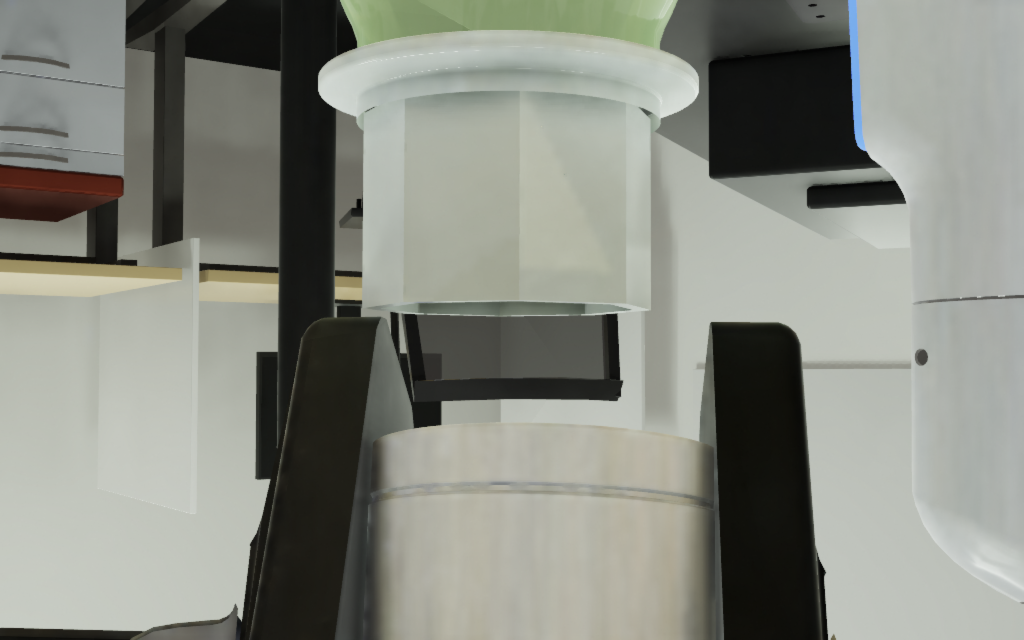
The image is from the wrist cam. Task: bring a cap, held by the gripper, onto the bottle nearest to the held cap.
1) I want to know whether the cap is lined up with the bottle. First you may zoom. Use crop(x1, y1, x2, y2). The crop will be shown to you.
crop(180, 80, 740, 640)
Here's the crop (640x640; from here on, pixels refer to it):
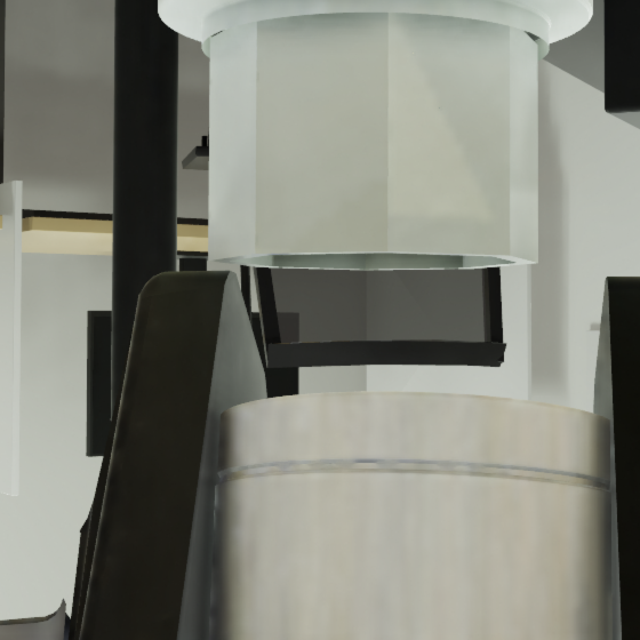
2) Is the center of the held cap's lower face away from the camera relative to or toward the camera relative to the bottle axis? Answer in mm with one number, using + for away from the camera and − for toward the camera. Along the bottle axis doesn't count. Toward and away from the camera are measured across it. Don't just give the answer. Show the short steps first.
Leading end at x=419, y=424, bottle at x=373, y=262
Gap along the axis ≈ 12.1 mm
Pushed straight on, it lands at x=418, y=262
Its miss has a component of 0.4 px toward the camera
Scale that way ≈ 0.7 px/mm
Offset = 0.4 / 0.7 = 0.6 mm
Answer: -0.6
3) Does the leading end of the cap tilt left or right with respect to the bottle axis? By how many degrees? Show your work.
Leading end at x=419, y=424
10 mm back along its center line: x=416, y=561
If it were straight, that would be at x=419, y=560
The difference has a component of 3.4 px left
At about 13.69 px/mm, that's 3.4 / 13.69 = 0.2 mm
Its back end leans asin(0.2 / 10) = 1° that way, so its leading end points right
Answer: Right, 1°
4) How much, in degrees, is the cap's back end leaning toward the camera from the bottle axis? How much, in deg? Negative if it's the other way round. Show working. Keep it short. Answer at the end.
If it were straight, the cap would be seen about 94° from end-on
It's seen about 81° from end-on
Its back end leans 94 - 81 = 13° toward the camera, so its leading end points away from the camera
Answer: 13
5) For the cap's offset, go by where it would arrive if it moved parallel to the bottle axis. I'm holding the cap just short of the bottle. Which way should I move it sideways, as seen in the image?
Left.
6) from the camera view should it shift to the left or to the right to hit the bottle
to the left
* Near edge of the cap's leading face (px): x=424, y=386
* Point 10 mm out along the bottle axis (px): x=373, y=396
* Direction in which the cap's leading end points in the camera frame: [0.03, -0.96, 0.27]
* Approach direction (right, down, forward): [0.00, -1.00, 0.04]
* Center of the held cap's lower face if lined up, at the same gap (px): x=373, y=424
